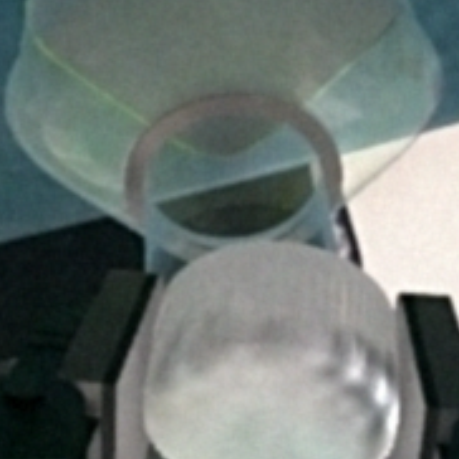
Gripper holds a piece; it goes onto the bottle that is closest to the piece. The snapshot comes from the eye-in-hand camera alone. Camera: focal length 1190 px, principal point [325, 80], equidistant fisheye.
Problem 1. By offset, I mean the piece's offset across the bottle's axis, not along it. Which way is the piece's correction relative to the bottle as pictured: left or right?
Left

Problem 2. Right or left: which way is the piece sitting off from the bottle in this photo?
right

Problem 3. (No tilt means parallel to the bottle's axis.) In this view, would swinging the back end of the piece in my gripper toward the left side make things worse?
Yes

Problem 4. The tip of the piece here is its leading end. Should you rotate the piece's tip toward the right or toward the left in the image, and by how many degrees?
Toward the left, 9°

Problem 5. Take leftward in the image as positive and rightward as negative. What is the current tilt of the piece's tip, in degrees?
-9°

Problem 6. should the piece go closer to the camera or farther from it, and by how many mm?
closer to the camera, 6.0 mm
